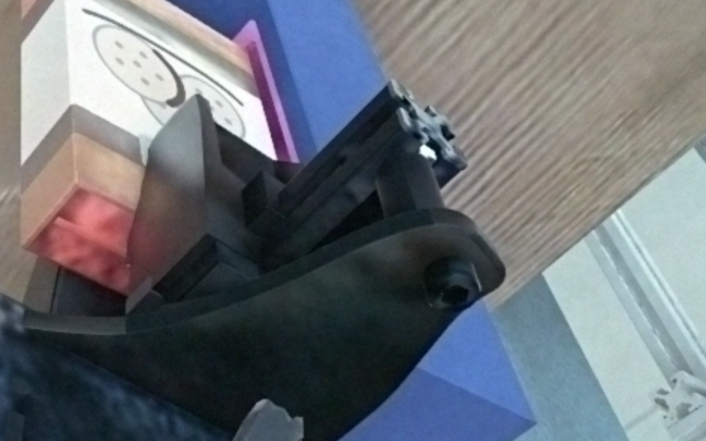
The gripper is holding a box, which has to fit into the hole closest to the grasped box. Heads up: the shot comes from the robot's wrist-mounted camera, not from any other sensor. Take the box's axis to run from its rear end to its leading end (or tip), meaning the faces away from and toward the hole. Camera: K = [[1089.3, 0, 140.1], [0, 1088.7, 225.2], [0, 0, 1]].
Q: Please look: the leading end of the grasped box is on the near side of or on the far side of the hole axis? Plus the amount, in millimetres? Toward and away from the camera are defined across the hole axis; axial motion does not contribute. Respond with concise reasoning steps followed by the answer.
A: Leading end at (251, 184), hole at (255, 186)
Gap along the axis ≈ 2.3 mm
Pushed straight in, it lands at (261, 189)
Its miss has a component of 6.3 px to the near side
Scale that way ≈ 2.7 px/mm
Offset = 6.3 / 2.7 = 2.3 mm
So: near side, 2.3 mm
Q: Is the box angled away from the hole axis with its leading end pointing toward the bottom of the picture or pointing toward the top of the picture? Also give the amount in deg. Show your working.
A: Leading end at (251, 184)
30 mm back along its center line: (123, 114)
If it were straight, that would be at (122, 116)
The difference has a component of 2.6 px toward the top of the picture
At about 5.66 px/mm, that's 2.6 / 5.66 = 0.5 mm
Its rear end leans asin(0.5 / 30) = 1° that way, so its leading end points toward the bottom of the picture
So: down, 1 degree
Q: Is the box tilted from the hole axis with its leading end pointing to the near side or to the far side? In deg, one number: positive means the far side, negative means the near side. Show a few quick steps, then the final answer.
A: If it were straight, the box would be seen about 59° from end-on
It's seen about 60° from end-on
Its rear end leans 60 - 59 = 1° to the far side, so its leading end points to the near side
So: -1
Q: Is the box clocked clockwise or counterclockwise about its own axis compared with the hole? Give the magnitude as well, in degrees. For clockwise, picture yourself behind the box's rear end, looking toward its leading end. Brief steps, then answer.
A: Across its leading end, its midline runs from (225, 210) to (278, 156)
Matched to the hole, that would run from (225, 210) to (278, 156)
So it's rolled about 0°
So: 0 degrees
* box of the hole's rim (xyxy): [198, 37, 335, 375]
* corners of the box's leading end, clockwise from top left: (247, 47), (319, 302), (256, 358), (202, 98)
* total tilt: 1 degree
